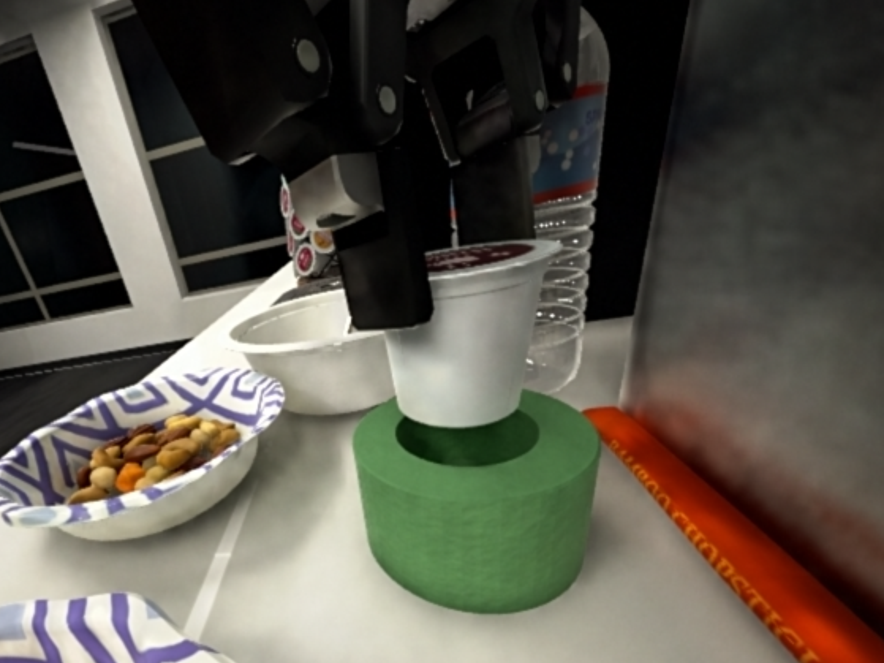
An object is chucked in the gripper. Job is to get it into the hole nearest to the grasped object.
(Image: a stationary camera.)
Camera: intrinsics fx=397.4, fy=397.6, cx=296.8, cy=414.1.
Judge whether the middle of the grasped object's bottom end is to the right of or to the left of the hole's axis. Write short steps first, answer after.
Bottom at (455, 402), hole at (462, 428)
Gap along the axis ≈ 9.1 mm
Pushed straight in, it lands at (456, 427)
Its miss has a component of 6.5 px to the left
Scale that way ≈ 3.25 px/mm
Offset = 6.5 / 3.25 = 2.0 mm
=> left
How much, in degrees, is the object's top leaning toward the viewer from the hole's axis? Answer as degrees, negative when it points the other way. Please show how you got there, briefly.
Bottom at (455, 402)
30 mm back along its center line: (453, 310)
If it were straight, that would be at (453, 310)
The difference has a component of 0.3 px away from the viewer
At about 0.88 px/mm, that's 0.3 / 0.88 = 0.3 mm
Its top leans asin(0.3 / 30) = 1° that way, so its bottom points toward the viewer
=> -1
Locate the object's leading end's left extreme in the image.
(398, 404)
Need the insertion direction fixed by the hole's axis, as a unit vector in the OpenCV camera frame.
[0.20, 0.88, 0.43]
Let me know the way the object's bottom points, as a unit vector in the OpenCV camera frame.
[0.19, 0.89, 0.42]
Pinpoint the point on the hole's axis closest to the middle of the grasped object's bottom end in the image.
(462, 403)
